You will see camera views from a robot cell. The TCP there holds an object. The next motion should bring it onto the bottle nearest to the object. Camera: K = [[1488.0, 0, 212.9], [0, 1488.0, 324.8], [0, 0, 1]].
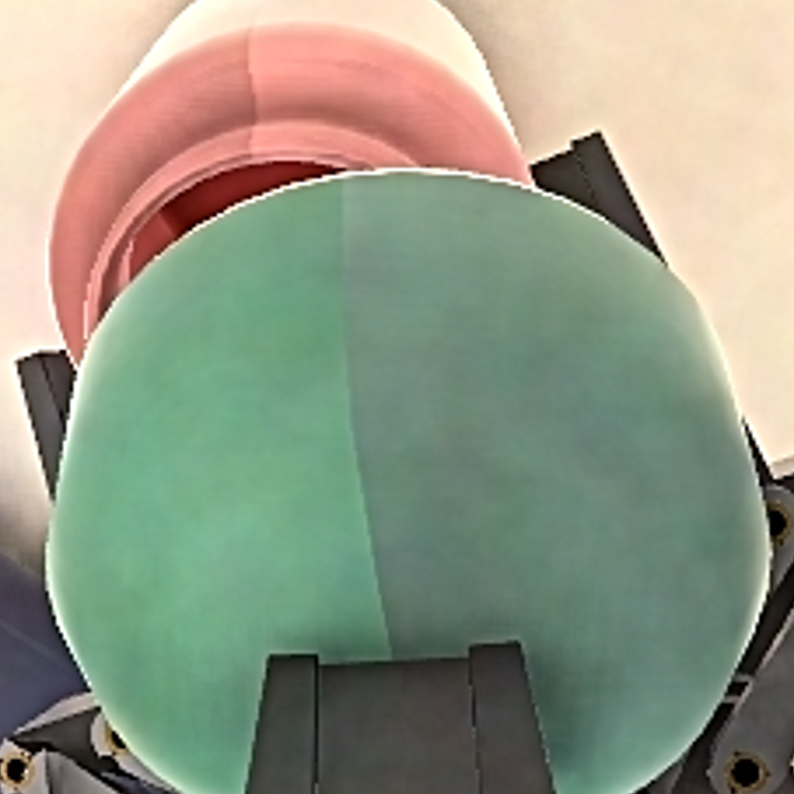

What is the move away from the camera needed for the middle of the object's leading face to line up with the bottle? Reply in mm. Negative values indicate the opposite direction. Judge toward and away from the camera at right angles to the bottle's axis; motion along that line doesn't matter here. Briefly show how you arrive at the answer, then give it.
Leading end at (393, 431), bottle at (285, 329)
Gap along the axis ≈ 38.0 mm
Pushed straight on, it lands at (388, 321)
Its miss has a component of 13.1 px nearer to the camera
Scale that way ≈ 6.75 px/mm
Offset = 13.1 / 6.75 = 1.9 mm
Answer: 1.9
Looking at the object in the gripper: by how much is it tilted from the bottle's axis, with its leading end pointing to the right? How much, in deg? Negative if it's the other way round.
-1
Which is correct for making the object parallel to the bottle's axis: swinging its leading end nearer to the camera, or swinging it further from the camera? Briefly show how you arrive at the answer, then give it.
If it were straight, the object would be seen about 24° from end-on
It's seen about 39° from end-on
Its back end leans 39 - 24 = 15° further from the camera, so its leading end points nearer to the camera
Answer: further
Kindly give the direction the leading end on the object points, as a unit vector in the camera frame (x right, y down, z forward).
[0.08, -0.57, 0.82]
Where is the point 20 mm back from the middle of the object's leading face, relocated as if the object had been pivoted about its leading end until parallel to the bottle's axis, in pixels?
(396, 510)
